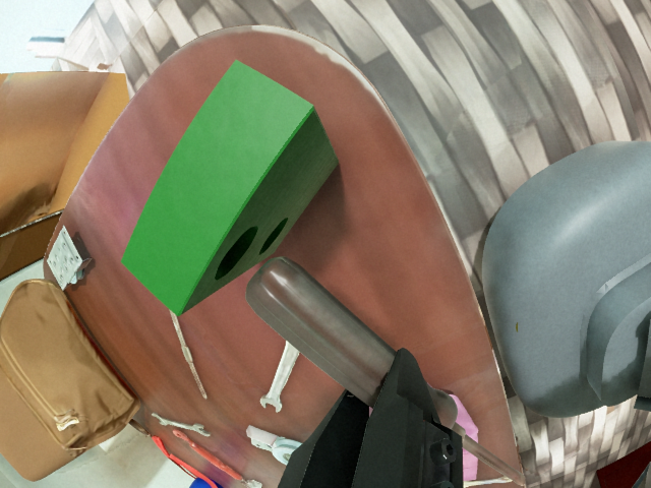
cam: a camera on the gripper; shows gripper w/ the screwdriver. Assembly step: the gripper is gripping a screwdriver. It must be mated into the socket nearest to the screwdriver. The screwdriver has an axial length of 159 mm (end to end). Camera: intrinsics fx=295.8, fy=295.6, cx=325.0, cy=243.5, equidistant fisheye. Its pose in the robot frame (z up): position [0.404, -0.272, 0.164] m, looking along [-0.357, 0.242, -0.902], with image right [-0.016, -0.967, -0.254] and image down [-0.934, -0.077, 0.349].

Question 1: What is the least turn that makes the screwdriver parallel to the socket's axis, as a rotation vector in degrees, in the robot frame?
[3, -2, 4]
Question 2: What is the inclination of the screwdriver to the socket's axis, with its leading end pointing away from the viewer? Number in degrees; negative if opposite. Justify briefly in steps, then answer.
Leading end at (259, 271)
50 mm back along its center line: (375, 373)
If it were straight, that would be at (384, 361)
The difference has a component of 0.8 px toward the viewer
At about 1.16 px/mm, that's 0.8 / 1.16 = 0.7 mm
Its tail end leans asin(0.7 / 50) = 1° that way, so its leading end points away from the viewer
Answer: 1
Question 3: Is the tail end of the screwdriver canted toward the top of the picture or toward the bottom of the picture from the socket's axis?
down
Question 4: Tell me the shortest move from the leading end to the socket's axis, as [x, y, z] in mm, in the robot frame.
[0.0, 0.0, -0.6]
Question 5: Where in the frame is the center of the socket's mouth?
(236, 252)
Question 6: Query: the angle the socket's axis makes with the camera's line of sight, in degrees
78
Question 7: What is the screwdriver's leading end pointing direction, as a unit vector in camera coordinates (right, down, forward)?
[-0.74, -0.67, 0.03]
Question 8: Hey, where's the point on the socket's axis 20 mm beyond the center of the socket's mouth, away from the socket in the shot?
(286, 291)
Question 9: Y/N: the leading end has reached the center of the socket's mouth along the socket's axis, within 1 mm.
no
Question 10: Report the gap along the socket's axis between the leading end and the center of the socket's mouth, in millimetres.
9.4
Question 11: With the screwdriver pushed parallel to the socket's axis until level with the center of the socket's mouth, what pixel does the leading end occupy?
(236, 253)
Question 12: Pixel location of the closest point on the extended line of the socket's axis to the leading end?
(259, 271)
